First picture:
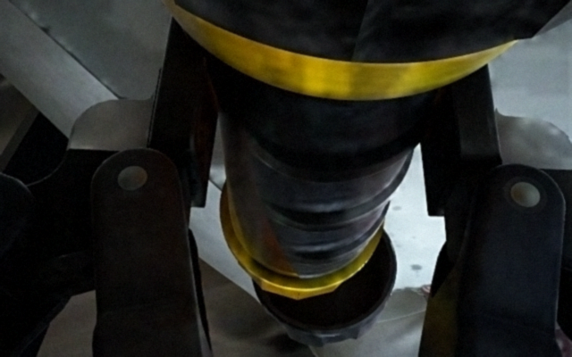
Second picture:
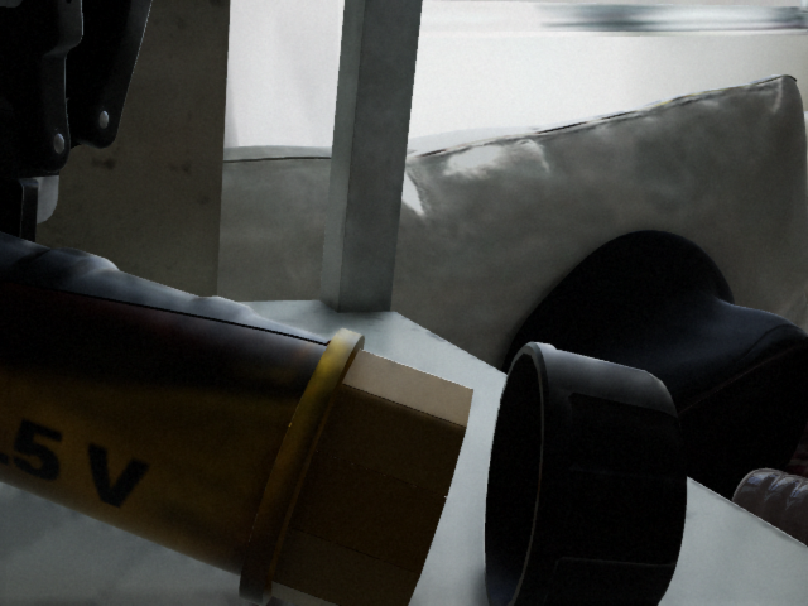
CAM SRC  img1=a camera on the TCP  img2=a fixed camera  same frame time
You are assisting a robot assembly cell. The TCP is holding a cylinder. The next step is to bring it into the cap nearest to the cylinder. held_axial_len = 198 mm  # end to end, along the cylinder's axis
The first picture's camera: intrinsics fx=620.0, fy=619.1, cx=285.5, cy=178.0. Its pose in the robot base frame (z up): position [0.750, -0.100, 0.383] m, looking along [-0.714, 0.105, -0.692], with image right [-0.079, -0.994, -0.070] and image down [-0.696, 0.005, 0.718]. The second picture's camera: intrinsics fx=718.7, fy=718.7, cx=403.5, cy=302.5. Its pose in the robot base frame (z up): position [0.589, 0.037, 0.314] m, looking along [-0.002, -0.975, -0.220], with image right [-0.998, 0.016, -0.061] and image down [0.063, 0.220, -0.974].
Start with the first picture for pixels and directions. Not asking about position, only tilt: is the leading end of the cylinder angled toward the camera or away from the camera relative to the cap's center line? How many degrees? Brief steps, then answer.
Leading end at (298, 232)
50 mm back along its center line: (307, 176)
If it were straight, that would be at (289, 148)
The difference has a component of 27.1 px toward the camera
At about 3.07 px/mm, that's 27.1 / 3.07 = 8.8 mm
Its back end leans asin(8.8 / 50) = 10° that way, so its leading end points away from the camera
Answer: away, 10 deg
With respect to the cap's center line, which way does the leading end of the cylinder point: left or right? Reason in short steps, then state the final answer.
Leading end at (298, 232)
50 mm back along its center line: (307, 176)
If it were straight, that would be at (289, 148)
The difference has a component of 15.8 px right
At about 3.7 px/mm, that's 15.8 / 3.7 = 4.3 mm
Its back end leans asin(4.3 / 50) = 5° that way, so its leading end points left
Answer: left
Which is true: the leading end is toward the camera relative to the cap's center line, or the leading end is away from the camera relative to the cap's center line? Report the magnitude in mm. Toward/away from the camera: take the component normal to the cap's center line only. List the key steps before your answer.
The first picture: leading end at (298, 232), cap at (323, 261)
The second picture: leading end at (431, 505), cap at (509, 476)
Let g be the gap along the axis, d the offset away from the first picture's camera, and s the offset to the right in the first picture
s ≈ -7.8 mm
In the first picture it looks 10.2 mm out along the axis: 0.42 g + 0.91 d + 0.04 s = 10.2
In the second picture it looks 13.3 mm out along the axis: 0.98 g + 0.06 d + 0.18 s = 13.3
Solving: g = 14.7 mm, d = 4.8 mm
Answer: away, 4.8 mm
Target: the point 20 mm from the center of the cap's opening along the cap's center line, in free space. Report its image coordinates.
(322, 236)
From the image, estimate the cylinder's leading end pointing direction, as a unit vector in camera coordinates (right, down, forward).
[-0.03, 0.38, 0.92]
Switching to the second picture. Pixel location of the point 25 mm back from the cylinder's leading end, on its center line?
(301, 459)
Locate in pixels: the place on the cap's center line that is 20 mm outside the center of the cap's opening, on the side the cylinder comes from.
(406, 461)
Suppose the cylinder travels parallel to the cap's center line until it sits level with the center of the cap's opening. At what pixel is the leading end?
(511, 517)
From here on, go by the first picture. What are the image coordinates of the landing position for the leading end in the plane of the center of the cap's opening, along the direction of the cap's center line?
(300, 250)
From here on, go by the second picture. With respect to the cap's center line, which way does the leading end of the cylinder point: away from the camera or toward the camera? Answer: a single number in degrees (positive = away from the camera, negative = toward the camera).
-1
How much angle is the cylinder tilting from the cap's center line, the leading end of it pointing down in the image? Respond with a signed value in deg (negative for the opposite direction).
+11
